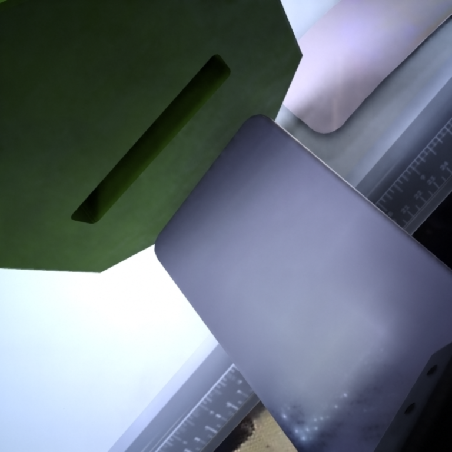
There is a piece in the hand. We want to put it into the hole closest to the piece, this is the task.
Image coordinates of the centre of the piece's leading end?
[205, 183]

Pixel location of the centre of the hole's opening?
[150, 145]

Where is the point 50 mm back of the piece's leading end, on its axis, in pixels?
[277, 261]

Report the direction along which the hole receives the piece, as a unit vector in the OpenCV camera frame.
[-0.62, -0.70, 0.35]

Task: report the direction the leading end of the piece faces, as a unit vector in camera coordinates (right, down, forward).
[-0.58, -0.65, 0.48]

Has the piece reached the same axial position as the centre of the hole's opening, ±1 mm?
no

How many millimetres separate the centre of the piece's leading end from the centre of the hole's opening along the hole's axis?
9.9 mm

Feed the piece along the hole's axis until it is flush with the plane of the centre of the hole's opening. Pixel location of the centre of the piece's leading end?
[192, 168]

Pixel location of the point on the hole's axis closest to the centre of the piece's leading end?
[165, 162]

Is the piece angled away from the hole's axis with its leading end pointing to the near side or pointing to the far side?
far side

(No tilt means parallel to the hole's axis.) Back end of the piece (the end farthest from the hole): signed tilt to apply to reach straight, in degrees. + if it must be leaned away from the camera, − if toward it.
9°

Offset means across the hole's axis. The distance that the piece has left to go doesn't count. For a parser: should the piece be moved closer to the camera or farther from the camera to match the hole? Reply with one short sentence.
It should be moved closer to the camera.

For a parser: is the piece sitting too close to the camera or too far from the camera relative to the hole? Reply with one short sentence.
It is too far from the camera.

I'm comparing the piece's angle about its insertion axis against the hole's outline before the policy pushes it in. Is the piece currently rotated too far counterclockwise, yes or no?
Yes.

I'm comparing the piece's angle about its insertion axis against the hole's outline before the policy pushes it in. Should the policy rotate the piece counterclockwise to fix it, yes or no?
No.
